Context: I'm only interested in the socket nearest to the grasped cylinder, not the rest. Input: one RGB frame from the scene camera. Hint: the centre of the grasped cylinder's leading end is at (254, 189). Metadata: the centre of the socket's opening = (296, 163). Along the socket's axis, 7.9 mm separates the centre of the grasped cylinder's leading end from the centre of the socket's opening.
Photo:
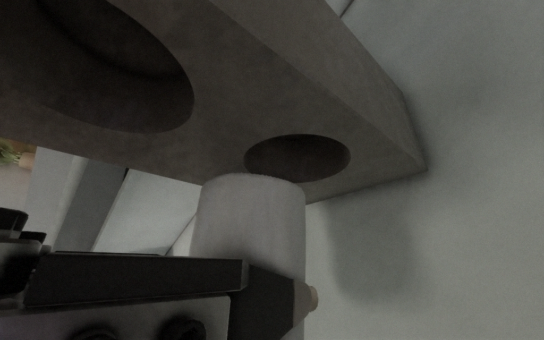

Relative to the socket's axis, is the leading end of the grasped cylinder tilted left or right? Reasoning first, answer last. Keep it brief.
Leading end at (254, 189)
20 mm back along its center line: (249, 244)
If it were straight, that would be at (253, 244)
The difference has a component of 3.4 px left
At about 2.91 px/mm, that's 3.4 / 2.91 = 1.2 mm
Its tail end leans asin(1.2 / 20) = 3° that way, so its leading end points right
Answer: Right

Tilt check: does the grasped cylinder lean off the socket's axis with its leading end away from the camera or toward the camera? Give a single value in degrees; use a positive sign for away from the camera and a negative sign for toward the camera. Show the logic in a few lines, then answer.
If it were straight, the grasped cylinder would be seen about 70° from end-on
It's seen about 73° from end-on
Its tail end leans 73 - 70 = 3° away from the camera, so its leading end points toward the camera
Answer: -3

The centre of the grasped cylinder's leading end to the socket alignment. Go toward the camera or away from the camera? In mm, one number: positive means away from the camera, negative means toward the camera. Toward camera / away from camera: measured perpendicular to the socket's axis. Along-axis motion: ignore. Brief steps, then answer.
Leading end at (254, 189), socket at (296, 163)
Gap along the axis ≈ 7.9 mm
Pushed straight in, it lands at (255, 170)
Its miss has a component of 6.2 px away from the camera
Scale that way ≈ 1.13 px/mm
Offset = 6.2 / 1.13 = 5.5 mm
Answer: -5.5

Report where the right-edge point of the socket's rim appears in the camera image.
(349, 163)

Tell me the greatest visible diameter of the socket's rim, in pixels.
108 px

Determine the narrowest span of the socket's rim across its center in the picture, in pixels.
49 px

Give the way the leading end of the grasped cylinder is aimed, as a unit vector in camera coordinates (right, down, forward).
[0.06, -0.92, 0.38]

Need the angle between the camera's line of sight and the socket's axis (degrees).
64 degrees
